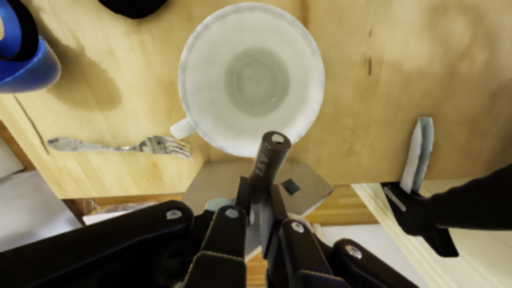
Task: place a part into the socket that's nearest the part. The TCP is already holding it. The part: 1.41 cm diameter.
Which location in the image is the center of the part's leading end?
(254,195)
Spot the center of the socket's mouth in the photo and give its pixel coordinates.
(241,215)
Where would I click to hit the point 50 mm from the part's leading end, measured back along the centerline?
(277,139)
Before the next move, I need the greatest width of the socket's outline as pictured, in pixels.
26 px
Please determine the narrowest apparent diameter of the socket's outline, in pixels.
26 px
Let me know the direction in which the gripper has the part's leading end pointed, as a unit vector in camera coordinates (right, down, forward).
[-0.22, 0.72, 0.65]
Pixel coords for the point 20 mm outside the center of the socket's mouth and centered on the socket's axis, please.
(245,201)
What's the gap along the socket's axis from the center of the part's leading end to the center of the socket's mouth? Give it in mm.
18.4 mm
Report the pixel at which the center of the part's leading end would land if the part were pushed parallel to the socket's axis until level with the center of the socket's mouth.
(249,208)
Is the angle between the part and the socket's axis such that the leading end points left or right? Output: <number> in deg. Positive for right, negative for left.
-1
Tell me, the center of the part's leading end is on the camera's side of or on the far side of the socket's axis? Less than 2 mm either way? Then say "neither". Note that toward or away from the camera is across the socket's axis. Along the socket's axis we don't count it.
far side
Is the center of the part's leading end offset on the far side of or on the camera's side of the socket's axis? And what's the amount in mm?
far side, 6.8 mm
